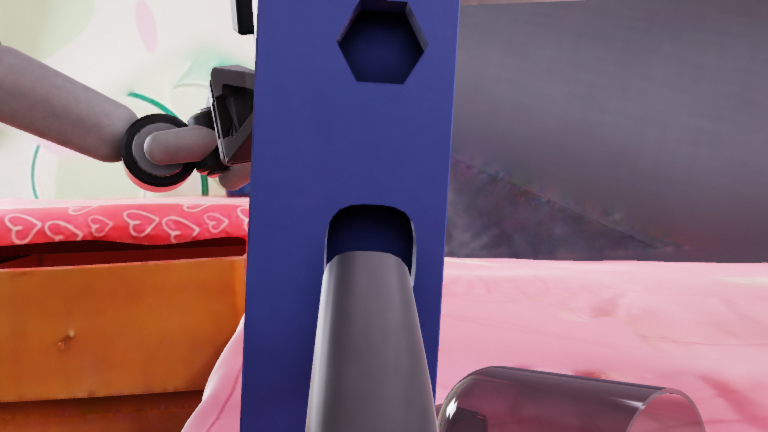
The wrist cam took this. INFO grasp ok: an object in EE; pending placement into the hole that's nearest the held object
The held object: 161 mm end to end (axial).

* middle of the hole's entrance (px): (370, 257)
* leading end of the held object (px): (365, 298)
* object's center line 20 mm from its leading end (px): (367, 338)
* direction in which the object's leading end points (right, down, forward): [-0.04, -0.30, 0.95]

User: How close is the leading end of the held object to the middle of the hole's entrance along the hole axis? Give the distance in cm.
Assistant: Unclear when looking along the axis: roughly 0.1 to 1.9 cm. A look from the side would help.
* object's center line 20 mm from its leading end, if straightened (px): (366, 317)
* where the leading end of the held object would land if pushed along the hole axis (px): (365, 289)

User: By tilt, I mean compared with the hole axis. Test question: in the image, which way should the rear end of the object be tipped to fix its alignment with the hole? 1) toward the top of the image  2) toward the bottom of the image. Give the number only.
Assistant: 1

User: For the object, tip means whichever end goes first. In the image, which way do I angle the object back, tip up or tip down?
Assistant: Tip down

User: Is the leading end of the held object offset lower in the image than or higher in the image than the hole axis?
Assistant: lower

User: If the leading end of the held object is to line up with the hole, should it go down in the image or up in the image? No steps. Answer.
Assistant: up

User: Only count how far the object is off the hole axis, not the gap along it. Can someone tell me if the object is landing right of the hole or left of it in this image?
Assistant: It's landing left of it.
